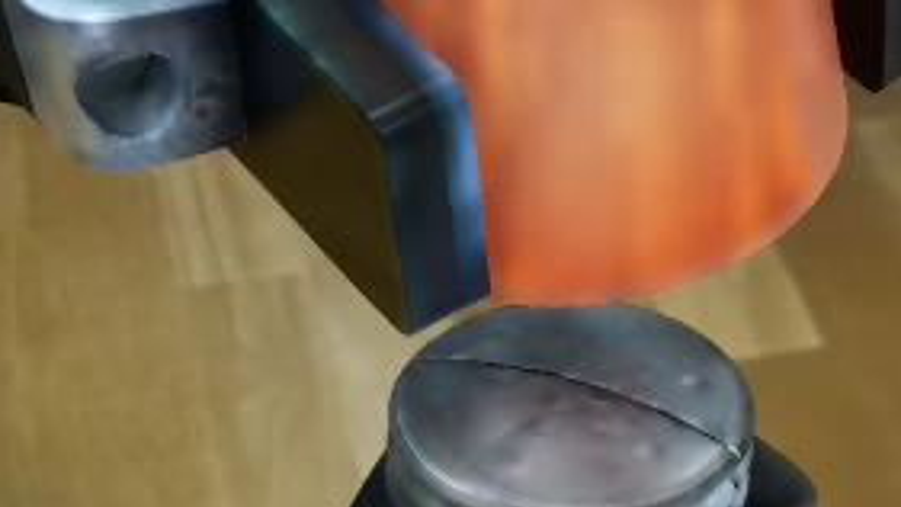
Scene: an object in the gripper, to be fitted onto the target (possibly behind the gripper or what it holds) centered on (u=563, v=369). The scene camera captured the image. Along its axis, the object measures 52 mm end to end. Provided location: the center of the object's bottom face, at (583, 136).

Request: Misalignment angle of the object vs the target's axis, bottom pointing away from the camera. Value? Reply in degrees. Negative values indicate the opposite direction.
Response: 7
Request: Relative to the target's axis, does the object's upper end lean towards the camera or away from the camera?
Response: towards
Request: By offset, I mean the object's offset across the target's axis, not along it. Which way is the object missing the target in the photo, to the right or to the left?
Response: It's missing it to the right.
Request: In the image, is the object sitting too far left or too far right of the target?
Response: Right
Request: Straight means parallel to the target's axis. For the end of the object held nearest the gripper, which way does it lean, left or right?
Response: left
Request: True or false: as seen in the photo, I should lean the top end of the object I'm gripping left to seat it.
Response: False
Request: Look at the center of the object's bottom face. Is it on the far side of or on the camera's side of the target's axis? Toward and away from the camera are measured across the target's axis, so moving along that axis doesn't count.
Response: camera's side
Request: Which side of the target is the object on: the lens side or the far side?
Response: the lens side
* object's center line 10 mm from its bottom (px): (572, 33)
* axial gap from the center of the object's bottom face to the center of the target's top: 23 mm
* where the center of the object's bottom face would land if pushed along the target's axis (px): (581, 377)
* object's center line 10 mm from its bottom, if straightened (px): (583, 23)
